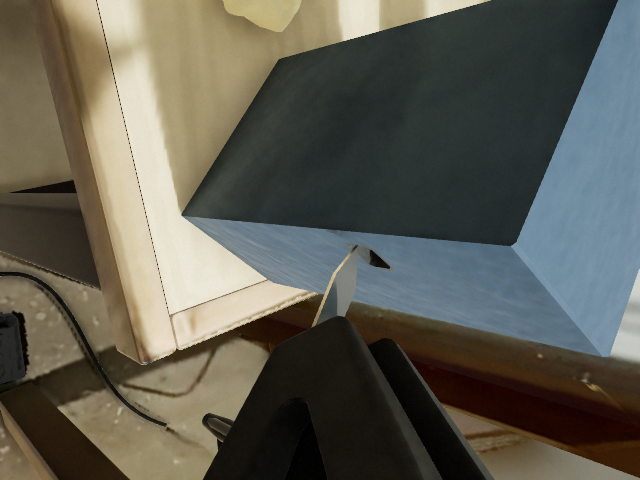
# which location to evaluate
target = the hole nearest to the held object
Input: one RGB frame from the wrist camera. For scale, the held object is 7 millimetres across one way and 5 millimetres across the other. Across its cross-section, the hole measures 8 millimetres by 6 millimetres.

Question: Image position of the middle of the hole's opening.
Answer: [370, 257]
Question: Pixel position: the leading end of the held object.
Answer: [357, 245]
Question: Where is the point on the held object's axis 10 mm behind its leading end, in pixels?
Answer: [339, 290]
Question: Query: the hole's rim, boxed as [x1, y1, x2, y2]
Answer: [348, 245, 393, 269]
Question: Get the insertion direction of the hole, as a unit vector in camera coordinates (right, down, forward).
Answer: [0.45, -0.84, 0.29]
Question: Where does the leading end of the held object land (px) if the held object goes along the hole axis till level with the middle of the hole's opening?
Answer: [359, 241]
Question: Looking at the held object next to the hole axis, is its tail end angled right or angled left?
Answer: Right
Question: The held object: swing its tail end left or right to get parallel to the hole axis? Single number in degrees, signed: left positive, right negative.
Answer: 5.1
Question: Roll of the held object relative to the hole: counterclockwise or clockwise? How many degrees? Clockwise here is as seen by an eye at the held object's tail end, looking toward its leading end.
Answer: Clockwise, 0.1°
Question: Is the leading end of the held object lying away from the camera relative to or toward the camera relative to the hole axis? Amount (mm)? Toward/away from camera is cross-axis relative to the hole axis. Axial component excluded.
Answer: Toward, 6 mm
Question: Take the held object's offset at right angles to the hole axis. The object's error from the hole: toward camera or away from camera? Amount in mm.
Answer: Toward camera, 6 mm.
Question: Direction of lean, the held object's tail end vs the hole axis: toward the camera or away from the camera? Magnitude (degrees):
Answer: Toward, 11.9°
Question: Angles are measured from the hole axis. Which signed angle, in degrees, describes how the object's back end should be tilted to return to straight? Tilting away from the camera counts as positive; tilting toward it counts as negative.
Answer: +11.9°
